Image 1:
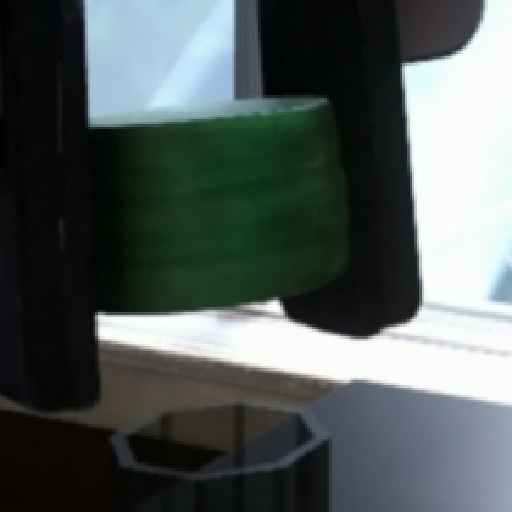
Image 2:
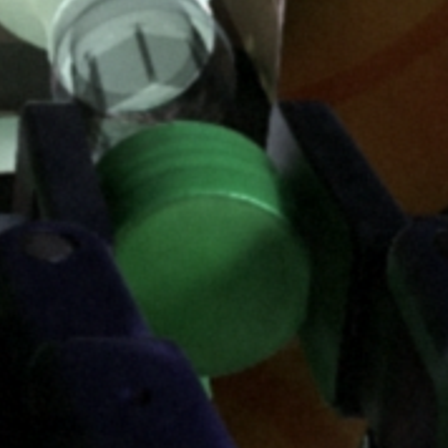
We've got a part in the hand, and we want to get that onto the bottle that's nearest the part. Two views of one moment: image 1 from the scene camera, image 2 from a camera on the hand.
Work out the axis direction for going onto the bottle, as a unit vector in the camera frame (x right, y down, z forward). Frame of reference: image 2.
[-0.04, -0.52, 0.85]
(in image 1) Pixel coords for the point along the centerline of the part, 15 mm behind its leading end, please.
[202, 135]
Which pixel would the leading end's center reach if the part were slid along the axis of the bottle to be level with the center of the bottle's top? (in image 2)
[159, 142]
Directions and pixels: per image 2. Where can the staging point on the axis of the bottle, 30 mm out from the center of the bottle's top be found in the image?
[208, 292]
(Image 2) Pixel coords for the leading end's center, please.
[180, 211]
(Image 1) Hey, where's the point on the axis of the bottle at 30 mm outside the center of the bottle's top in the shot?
[222, 137]
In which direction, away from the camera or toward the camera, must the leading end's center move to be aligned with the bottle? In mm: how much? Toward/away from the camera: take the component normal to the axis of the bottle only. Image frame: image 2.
Away, 0.2 mm
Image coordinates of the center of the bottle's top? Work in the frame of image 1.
[220, 436]
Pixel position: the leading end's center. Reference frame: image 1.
[216, 288]
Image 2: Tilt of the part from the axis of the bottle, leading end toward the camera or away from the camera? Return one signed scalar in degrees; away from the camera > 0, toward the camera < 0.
8.3
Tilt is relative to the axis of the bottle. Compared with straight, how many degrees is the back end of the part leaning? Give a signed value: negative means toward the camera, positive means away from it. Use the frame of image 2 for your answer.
-8.3°
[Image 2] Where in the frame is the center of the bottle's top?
[162, 143]
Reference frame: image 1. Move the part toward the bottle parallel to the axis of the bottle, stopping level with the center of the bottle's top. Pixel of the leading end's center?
[215, 437]
